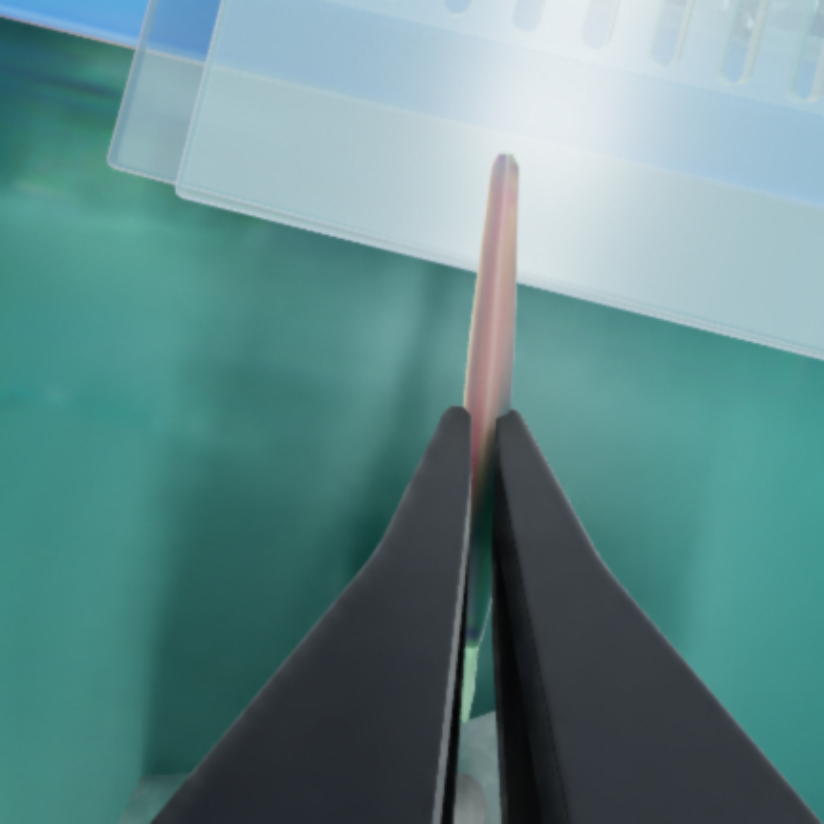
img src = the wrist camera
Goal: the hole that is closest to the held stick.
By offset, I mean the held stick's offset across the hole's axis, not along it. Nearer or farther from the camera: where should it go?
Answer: nearer
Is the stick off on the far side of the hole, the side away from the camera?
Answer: Yes
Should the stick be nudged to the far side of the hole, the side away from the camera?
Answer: No
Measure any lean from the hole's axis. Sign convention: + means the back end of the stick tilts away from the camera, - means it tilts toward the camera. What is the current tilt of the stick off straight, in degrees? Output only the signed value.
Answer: +8
